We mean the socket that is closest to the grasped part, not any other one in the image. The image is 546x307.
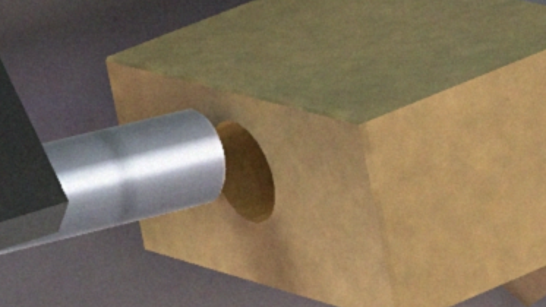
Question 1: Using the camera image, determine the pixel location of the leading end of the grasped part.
(203,154)
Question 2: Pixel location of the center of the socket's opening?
(242,172)
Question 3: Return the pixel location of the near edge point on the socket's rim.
(268,162)
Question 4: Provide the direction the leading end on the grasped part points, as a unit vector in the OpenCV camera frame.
[0.84, -0.22, 0.50]
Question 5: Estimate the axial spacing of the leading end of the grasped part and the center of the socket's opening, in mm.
3 mm
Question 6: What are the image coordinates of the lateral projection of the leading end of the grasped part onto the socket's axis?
(223,179)
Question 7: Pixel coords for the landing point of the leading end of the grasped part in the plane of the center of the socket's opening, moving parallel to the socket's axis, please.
(223,146)
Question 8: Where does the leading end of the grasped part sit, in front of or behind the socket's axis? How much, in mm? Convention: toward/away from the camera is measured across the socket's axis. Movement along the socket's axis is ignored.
behind, 2 mm
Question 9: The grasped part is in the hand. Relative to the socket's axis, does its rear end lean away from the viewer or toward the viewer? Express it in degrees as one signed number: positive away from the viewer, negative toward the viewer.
1
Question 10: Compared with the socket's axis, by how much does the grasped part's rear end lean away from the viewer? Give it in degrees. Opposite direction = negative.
1
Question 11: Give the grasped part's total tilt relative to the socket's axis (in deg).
7°
